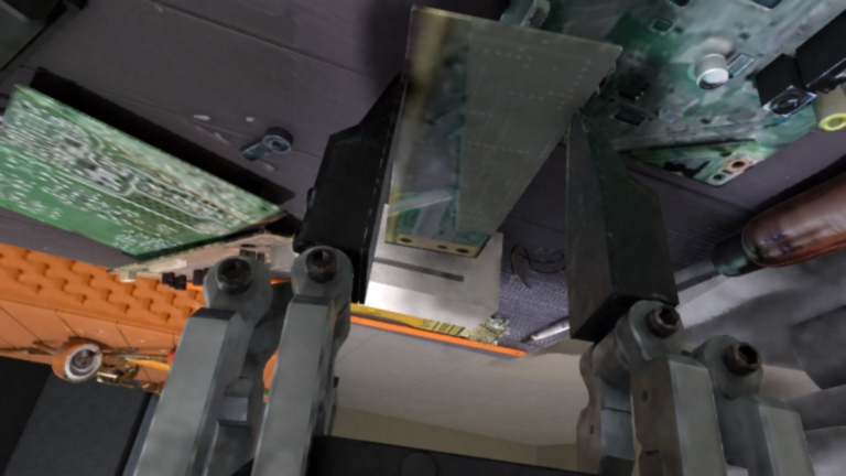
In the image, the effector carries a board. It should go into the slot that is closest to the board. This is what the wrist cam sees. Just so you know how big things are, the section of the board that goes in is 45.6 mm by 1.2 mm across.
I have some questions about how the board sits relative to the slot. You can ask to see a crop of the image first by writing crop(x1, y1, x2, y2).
crop(300, 0, 650, 350)
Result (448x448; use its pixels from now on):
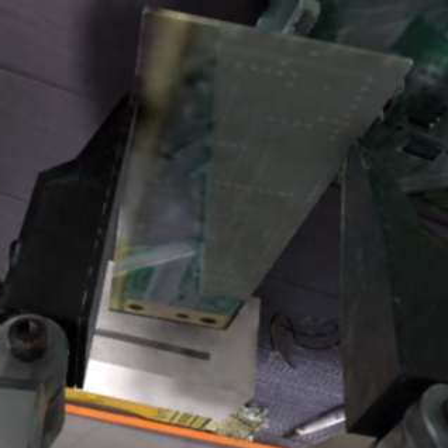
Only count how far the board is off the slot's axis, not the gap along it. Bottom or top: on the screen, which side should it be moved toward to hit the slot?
bottom
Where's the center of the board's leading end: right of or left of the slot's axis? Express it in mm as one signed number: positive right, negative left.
1.9
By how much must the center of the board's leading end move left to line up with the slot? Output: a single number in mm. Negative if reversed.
1.9
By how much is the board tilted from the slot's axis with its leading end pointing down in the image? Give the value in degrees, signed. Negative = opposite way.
-6
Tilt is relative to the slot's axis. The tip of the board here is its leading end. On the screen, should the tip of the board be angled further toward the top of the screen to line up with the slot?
No
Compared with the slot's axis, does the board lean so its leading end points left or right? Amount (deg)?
right, 9°
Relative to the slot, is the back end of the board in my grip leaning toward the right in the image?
No
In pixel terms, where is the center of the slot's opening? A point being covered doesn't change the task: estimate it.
(153, 344)
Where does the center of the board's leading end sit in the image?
(167, 319)
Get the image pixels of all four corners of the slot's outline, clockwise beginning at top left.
(95, 326), (210, 353), (210, 361), (93, 334)
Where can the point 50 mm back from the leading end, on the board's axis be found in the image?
(187, 269)
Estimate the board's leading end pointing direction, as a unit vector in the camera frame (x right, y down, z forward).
[-0.11, 0.33, 0.94]
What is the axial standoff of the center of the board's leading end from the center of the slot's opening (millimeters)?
14.4 mm
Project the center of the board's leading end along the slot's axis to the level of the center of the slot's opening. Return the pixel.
(158, 334)
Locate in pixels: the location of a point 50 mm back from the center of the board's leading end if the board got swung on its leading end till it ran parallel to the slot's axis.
(211, 255)
